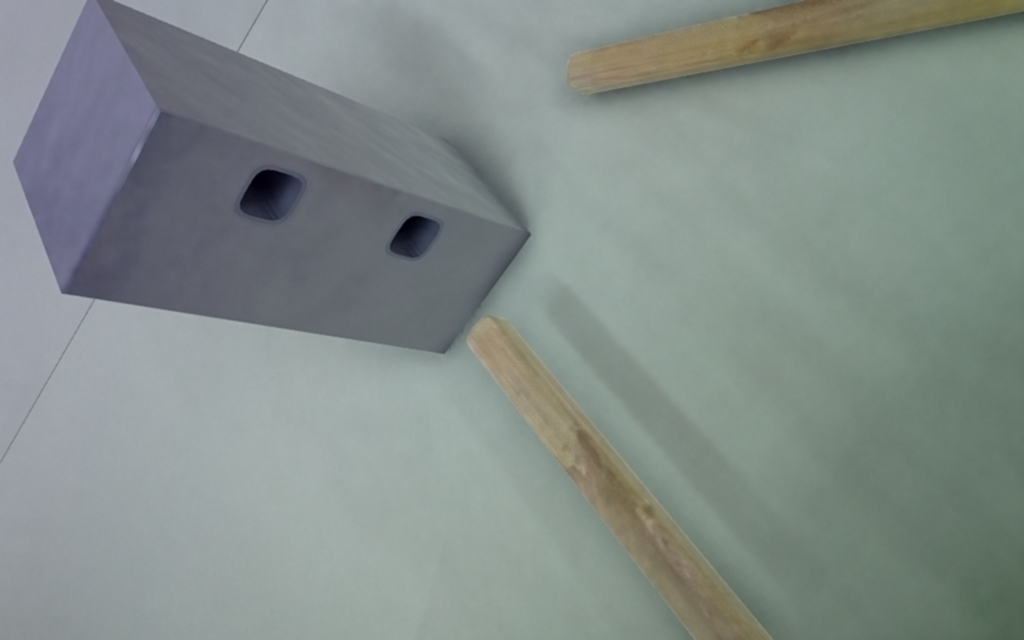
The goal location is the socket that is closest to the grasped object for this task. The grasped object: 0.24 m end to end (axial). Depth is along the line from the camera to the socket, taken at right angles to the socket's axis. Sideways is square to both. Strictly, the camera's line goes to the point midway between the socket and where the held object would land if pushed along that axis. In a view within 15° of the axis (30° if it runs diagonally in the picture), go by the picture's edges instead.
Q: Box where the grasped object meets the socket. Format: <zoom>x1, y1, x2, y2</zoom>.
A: <zoom>340, 200, 620, 480</zoom>
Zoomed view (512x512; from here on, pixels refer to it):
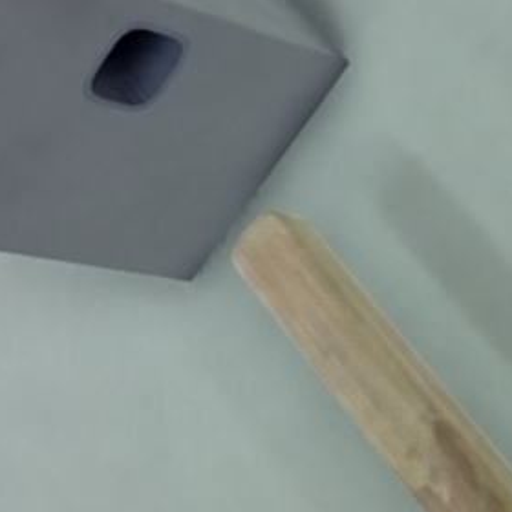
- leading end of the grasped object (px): [262, 232]
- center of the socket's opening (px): [137, 67]
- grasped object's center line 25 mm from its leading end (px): [402, 408]
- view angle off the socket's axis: 48°
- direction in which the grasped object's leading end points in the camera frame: [-0.53, -0.64, 0.56]
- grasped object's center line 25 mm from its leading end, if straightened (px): [398, 410]
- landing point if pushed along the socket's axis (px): [154, 92]
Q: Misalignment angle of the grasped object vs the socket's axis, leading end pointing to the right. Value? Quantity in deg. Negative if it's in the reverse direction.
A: -1
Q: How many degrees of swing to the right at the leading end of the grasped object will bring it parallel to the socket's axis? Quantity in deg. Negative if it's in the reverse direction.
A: 1
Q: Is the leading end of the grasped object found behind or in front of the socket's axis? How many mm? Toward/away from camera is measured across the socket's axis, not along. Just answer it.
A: behind, 4.8 mm
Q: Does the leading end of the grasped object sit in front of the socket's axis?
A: no
